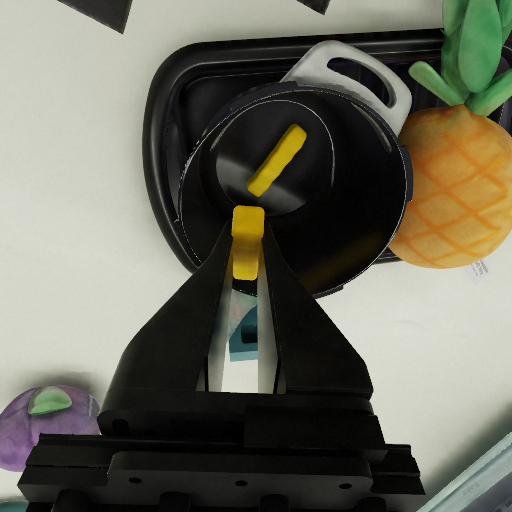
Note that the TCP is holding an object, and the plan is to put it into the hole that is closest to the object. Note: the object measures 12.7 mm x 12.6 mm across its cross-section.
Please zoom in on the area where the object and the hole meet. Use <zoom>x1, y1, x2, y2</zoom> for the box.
<zoom>150, 190, 310, 350</zoom>
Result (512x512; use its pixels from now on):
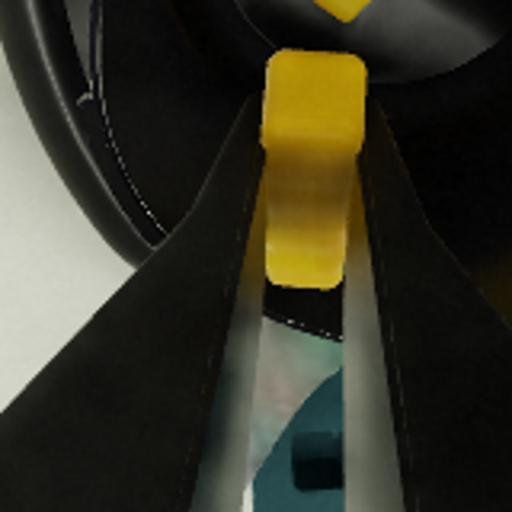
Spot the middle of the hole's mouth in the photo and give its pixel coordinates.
(320, 460)
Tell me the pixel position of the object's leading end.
(304, 256)
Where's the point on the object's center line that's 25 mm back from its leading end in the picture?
(307, 191)
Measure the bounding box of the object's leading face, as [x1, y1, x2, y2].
[268, 221, 339, 292]
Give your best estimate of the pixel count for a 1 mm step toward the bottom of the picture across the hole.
4.3
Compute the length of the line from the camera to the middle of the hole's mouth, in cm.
27.2 cm
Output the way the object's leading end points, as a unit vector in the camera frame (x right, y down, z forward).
[-0.05, 0.40, 0.92]
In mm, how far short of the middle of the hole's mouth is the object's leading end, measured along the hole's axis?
Hard to tell from nearly end-on: about 95 to 123 mm. A side view would settle it.
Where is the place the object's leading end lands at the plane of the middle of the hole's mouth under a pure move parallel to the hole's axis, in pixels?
(292, 427)
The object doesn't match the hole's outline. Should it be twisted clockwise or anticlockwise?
anticlockwise
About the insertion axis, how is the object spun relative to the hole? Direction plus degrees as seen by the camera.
CW 8°
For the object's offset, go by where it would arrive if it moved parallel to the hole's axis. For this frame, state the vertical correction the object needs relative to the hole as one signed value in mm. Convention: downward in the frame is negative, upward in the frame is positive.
-7.7 mm
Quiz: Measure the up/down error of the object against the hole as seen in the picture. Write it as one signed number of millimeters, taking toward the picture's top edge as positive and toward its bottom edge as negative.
+7.7 mm
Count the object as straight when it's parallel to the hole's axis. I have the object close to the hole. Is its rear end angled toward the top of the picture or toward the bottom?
Bottom
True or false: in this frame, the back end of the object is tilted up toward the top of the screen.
False
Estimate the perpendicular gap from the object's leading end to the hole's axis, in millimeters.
10.2
